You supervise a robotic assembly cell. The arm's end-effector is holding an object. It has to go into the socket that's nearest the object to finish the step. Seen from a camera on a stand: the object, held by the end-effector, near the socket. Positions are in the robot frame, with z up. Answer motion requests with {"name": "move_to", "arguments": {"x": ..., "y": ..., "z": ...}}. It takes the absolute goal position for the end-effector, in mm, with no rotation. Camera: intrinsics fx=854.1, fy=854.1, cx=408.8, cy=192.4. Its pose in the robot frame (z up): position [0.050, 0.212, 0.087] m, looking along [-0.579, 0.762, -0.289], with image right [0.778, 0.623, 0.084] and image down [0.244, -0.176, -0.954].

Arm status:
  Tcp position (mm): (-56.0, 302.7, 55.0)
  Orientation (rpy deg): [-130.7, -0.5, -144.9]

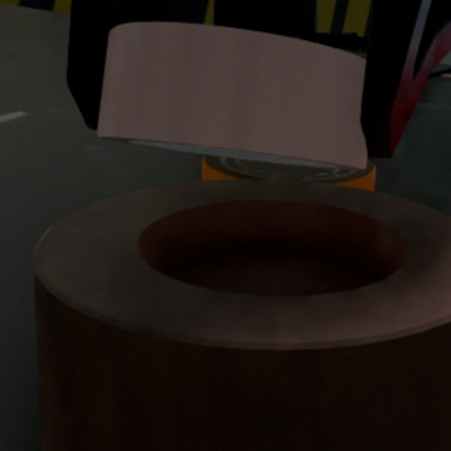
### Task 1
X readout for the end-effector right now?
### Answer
-56.0 mm
